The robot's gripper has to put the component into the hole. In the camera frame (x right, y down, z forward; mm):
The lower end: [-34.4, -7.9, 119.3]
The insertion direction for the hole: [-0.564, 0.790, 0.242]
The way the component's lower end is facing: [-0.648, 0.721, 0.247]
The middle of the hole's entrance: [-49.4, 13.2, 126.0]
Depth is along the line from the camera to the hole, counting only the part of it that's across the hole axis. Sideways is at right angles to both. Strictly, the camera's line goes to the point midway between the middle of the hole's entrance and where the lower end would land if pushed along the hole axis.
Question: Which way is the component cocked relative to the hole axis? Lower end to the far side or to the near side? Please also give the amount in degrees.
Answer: far side, 2 degrees

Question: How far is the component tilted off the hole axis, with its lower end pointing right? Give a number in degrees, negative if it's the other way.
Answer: -6

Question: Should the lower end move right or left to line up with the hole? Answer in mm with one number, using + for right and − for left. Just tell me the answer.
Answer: 0
